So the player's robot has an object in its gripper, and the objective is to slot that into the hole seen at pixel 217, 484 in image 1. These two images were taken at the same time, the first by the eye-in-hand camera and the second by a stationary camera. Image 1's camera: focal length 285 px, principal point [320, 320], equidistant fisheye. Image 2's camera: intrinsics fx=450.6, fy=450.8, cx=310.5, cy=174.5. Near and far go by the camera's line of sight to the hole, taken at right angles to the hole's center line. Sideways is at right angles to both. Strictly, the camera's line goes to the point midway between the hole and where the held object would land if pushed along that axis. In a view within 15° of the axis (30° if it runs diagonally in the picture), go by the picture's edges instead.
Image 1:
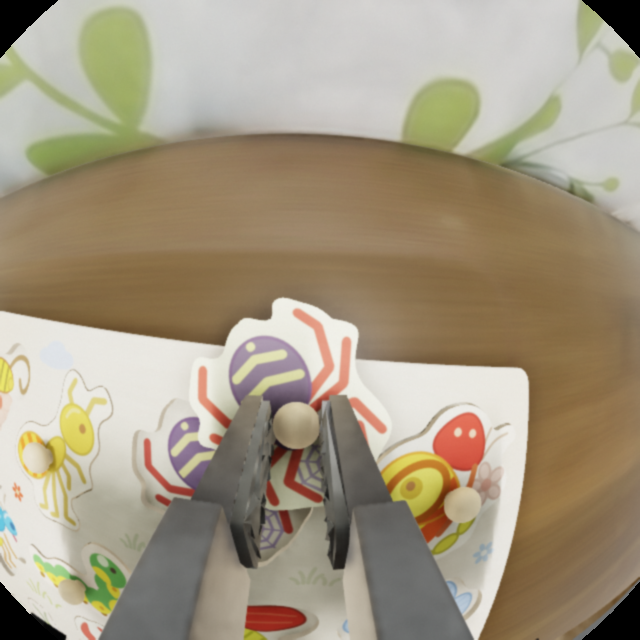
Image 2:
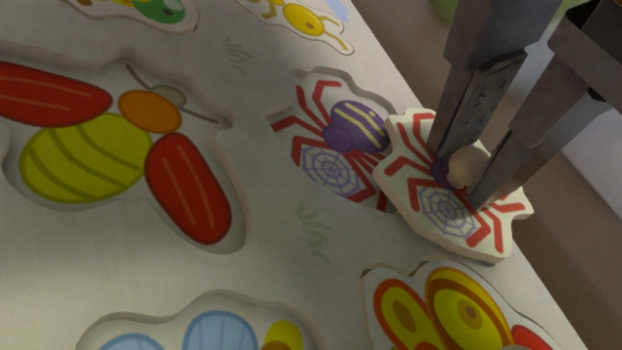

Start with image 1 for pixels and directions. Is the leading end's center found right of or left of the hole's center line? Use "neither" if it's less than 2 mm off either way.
Right
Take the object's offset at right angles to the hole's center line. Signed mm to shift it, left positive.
23.7 mm
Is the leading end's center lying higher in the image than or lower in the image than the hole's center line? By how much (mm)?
Higher, 26.4 mm
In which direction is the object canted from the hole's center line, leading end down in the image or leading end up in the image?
Up
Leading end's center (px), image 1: [291, 407]
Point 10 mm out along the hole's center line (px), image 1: [208, 493]
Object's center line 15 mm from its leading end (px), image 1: [288, 413]
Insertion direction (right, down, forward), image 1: [-0.08, 0.27, 0.96]
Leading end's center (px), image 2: [452, 181]
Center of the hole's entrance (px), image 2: [359, 133]
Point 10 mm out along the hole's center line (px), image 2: [376, 111]
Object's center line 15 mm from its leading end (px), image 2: [482, 152]
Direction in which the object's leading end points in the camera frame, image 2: [-0.42, 0.62, 0.66]
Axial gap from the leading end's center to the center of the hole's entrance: 2.3 mm
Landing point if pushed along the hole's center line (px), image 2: [447, 185]
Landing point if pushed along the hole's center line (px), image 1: [291, 407]
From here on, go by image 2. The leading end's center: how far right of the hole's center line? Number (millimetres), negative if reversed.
32.6
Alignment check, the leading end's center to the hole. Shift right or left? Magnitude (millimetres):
Left, 32.6 mm
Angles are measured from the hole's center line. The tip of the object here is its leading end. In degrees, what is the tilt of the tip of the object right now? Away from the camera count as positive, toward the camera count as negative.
+2.5°
